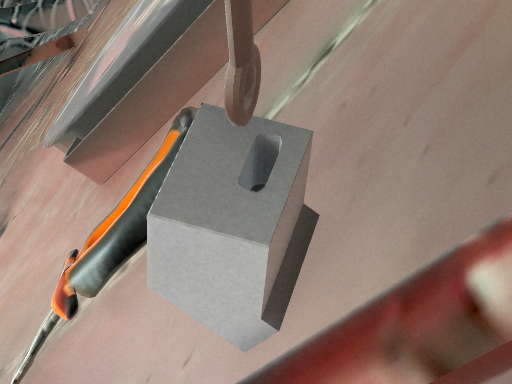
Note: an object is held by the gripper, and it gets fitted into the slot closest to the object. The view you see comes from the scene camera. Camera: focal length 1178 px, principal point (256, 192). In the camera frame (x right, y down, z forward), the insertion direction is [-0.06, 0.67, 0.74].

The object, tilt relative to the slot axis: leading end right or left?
Right

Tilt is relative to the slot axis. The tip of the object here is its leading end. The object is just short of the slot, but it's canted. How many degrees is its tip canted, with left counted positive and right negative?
-6°

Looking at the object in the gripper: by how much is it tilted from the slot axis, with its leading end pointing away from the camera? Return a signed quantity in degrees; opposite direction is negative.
-3

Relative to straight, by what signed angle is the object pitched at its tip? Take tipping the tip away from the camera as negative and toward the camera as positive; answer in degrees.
+3°

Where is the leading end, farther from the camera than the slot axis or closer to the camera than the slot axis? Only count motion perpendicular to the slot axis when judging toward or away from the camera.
Farther

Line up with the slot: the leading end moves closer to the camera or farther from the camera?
Closer
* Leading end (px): (245, 119)
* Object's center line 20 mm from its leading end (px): (242, 73)
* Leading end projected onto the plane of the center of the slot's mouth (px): (242, 152)
